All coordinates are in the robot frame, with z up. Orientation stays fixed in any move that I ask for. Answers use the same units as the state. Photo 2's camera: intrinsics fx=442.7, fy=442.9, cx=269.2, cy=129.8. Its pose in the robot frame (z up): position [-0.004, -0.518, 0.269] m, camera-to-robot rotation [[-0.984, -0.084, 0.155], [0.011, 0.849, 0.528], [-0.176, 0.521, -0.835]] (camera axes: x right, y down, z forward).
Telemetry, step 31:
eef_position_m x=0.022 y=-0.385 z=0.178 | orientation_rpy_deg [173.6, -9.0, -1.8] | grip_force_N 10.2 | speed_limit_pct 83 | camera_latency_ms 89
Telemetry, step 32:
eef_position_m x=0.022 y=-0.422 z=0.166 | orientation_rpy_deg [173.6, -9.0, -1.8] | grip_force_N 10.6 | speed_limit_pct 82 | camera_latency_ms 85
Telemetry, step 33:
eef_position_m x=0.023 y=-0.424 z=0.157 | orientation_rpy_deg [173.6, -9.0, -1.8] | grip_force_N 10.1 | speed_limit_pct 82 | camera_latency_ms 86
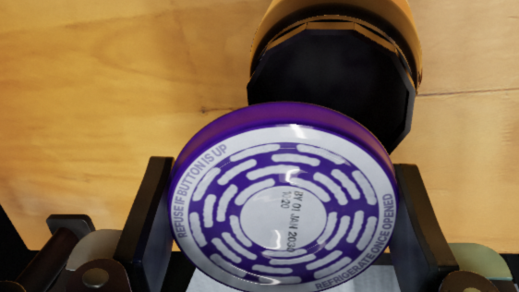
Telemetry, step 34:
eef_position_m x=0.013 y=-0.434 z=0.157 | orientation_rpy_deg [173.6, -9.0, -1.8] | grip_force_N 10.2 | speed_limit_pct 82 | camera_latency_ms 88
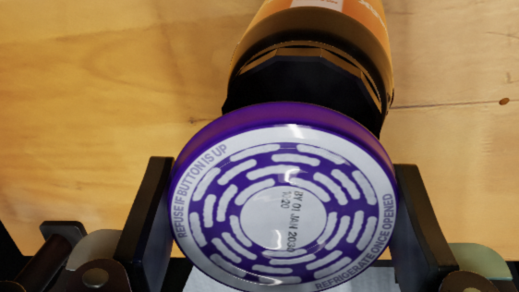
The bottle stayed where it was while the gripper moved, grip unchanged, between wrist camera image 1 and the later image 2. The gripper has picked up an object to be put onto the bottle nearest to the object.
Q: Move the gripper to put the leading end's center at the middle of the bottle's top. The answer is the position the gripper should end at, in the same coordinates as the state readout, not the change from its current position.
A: x=0.013 y=-0.434 z=0.118
